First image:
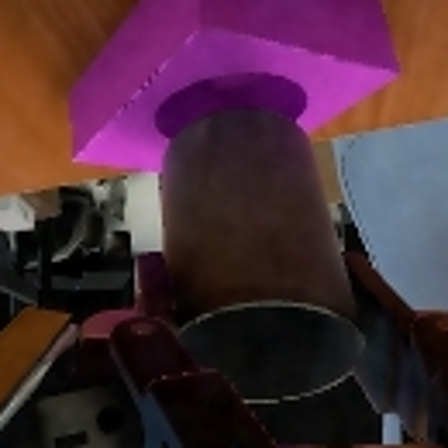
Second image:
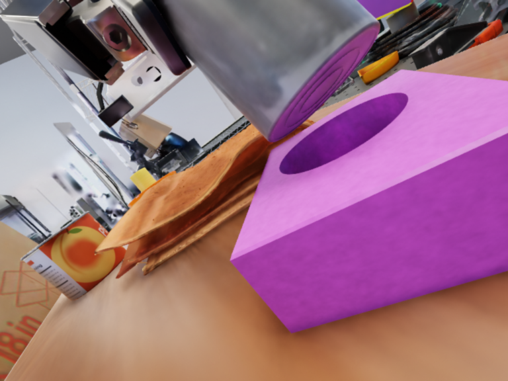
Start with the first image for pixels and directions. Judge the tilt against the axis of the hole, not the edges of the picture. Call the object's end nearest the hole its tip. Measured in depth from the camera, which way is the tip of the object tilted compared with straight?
Away from the camera
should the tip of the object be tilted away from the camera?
no
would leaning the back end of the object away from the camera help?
yes
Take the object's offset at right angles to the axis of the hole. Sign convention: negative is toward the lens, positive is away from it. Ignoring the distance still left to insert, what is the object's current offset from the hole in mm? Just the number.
4.1
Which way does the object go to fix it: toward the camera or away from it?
Toward the camera, 4.1 mm.
